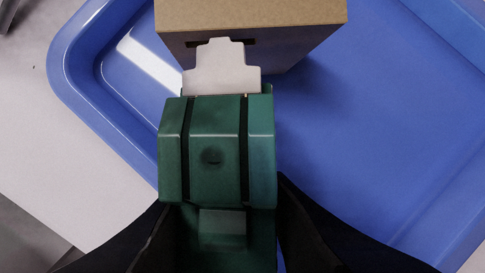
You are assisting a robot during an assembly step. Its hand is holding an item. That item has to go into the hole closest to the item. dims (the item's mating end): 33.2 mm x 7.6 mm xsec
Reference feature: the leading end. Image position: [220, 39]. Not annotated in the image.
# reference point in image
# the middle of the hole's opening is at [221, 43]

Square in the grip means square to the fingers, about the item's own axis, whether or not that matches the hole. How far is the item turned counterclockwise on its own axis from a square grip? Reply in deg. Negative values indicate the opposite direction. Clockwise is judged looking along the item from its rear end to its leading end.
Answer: 10
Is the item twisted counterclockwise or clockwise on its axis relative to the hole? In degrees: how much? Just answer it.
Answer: counterclockwise, 10°
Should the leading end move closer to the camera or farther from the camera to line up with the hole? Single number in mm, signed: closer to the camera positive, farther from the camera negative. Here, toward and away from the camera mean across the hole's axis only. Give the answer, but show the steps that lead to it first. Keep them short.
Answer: Leading end at [220, 39], hole at [221, 43]
Gap along the axis ≈ 3.4 mm
Pushed straight in, it lands at [220, 31]
Its miss has a component of 11.2 px closer to the camera
Scale that way ≈ 0.79 px/mm
Offset = 11.2 / 0.79 = 14.2 mm
=> -14.2
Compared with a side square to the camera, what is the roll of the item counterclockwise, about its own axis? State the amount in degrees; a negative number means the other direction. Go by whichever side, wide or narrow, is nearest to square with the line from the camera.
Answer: 10
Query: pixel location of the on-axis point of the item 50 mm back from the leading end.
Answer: [223, 157]
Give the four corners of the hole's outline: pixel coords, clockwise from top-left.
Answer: [183, 41], [258, 38], [255, 44], [186, 48]
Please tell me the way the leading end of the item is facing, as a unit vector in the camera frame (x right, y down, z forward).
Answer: [-0.02, -1.00, 0.04]
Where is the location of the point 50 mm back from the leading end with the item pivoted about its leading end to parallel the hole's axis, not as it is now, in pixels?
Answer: [226, 156]
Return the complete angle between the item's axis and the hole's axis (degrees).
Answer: 2°
